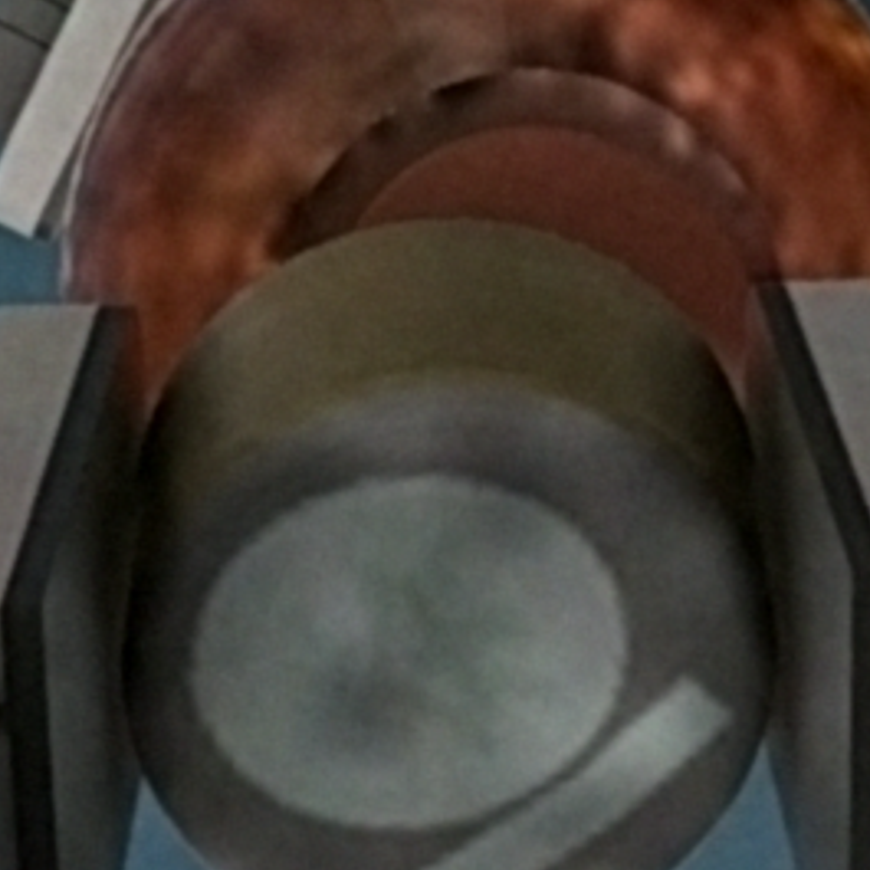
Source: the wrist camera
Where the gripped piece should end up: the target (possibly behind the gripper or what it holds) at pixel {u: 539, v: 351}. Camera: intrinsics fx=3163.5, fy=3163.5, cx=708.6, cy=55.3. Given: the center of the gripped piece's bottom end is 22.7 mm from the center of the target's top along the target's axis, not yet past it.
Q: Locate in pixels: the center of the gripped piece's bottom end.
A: (448, 507)

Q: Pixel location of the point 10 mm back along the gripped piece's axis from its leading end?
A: (451, 601)

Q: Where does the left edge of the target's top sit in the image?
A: (316, 353)

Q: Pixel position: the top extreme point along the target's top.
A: (539, 130)

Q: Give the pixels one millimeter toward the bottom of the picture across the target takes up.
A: 17.6

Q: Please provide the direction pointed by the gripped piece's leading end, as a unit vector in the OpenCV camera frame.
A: [-0.09, -0.31, 0.95]

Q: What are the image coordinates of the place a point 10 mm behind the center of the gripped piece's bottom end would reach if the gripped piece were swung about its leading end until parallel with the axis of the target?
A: (450, 537)

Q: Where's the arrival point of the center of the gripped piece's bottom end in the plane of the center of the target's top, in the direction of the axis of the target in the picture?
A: (444, 452)

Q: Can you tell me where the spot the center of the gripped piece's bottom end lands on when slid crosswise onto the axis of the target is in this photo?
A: (557, 392)

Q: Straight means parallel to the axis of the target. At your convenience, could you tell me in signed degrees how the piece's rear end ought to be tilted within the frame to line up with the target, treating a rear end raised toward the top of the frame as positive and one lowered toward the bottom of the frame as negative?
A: +18°

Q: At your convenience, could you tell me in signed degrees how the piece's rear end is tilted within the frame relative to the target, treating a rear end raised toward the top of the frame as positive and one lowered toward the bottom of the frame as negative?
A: -18°

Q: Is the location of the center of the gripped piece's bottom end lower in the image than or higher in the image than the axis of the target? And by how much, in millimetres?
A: lower, 6 mm

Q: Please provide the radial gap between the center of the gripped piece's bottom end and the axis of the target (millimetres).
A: 8 mm
